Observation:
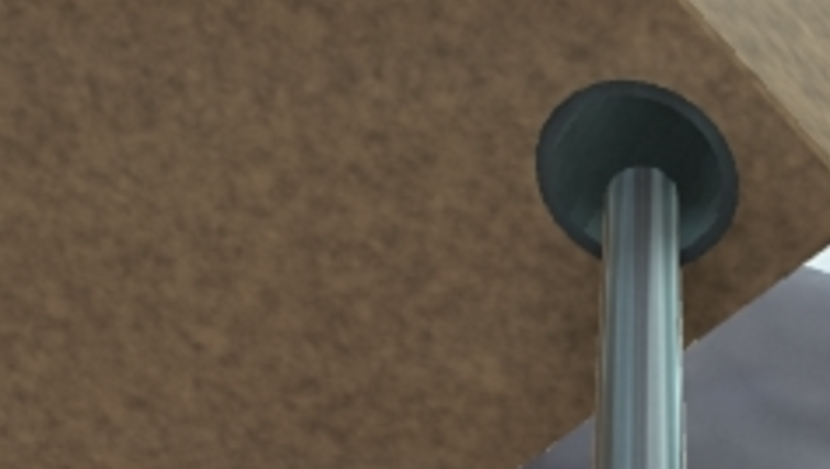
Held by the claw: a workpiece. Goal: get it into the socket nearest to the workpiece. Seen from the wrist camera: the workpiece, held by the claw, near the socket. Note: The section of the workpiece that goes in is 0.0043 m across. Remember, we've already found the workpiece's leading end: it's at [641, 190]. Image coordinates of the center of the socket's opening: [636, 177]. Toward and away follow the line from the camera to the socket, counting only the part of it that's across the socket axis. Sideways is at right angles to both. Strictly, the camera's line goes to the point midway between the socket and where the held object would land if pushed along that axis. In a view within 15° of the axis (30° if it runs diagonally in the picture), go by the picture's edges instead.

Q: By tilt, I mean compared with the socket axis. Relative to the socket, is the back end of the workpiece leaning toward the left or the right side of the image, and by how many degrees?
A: Toward the right side, 13 degrees

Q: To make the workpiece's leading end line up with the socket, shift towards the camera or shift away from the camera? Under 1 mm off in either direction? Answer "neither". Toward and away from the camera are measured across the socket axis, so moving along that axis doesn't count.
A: neither

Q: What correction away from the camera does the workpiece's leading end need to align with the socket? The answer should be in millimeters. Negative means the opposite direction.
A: -0.1

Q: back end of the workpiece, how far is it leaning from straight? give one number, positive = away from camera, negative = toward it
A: -7°

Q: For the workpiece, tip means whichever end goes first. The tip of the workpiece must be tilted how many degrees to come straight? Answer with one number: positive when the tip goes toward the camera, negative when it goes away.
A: +7°
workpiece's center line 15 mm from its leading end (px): [640, 326]
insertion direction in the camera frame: [0.25, -0.50, 0.83]
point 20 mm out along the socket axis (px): [526, 355]
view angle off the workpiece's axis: 27°

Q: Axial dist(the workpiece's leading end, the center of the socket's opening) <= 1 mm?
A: yes
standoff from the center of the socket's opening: 0.7 mm
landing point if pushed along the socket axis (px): [645, 184]
